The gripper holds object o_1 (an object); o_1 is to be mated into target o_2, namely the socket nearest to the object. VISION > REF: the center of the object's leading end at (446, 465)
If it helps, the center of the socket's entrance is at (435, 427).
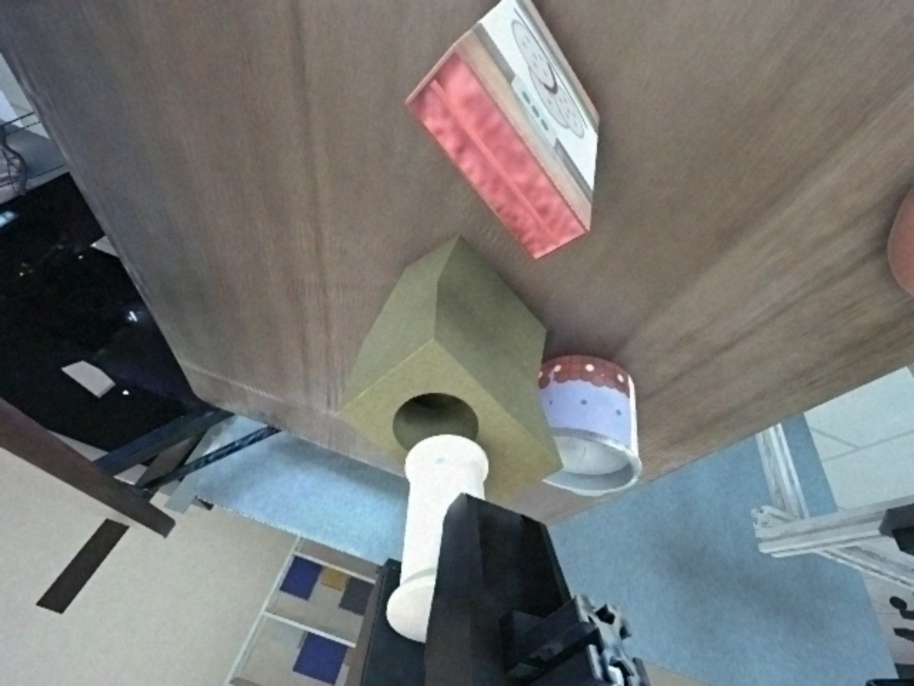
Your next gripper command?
Shift the object 4 mm to the left and 14 mm toward the viewer. Then slide it straight in.
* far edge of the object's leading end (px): (446, 493)
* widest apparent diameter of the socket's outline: 86 px
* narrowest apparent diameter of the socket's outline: 66 px
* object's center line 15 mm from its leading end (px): (446, 500)
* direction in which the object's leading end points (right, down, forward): [-0.02, -0.49, 0.87]
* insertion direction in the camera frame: [-0.02, -0.48, 0.88]
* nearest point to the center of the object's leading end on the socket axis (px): (435, 436)
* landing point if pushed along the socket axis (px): (446, 456)
